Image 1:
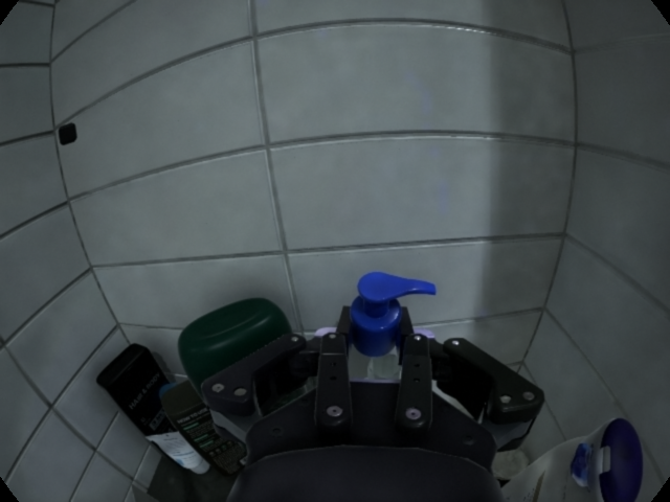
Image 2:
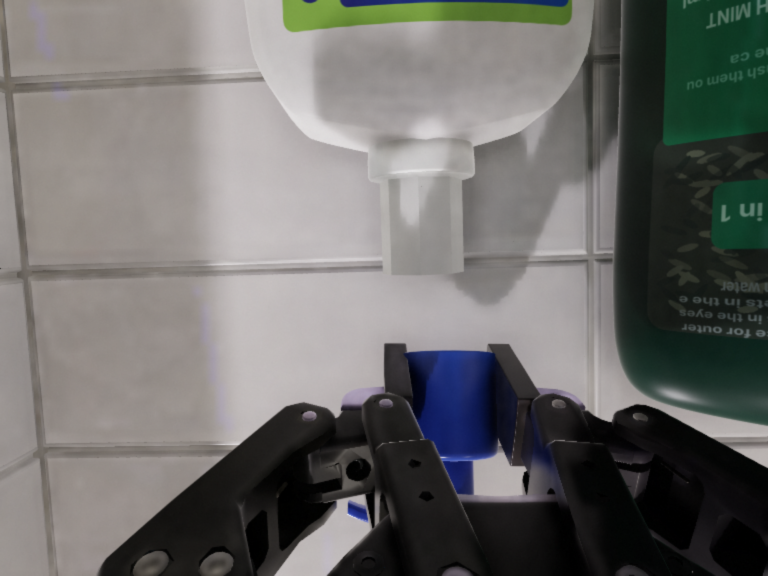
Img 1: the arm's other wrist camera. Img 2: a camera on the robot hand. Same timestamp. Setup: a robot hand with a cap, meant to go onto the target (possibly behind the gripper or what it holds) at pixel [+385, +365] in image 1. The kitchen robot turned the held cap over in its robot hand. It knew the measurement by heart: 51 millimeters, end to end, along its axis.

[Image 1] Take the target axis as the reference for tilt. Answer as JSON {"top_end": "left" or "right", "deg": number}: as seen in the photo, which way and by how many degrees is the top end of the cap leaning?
{"top_end": "right", "deg": 2}
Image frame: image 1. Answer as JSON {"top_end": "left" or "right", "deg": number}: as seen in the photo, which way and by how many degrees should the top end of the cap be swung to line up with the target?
{"top_end": "left", "deg": 2}
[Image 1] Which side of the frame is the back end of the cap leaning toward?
Right
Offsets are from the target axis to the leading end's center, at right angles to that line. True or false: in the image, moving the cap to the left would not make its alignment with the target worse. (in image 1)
False
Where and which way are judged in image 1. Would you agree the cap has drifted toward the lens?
No
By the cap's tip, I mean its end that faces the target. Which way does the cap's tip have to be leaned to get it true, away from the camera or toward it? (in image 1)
Toward
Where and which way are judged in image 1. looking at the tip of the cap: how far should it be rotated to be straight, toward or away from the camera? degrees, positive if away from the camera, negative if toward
-16°
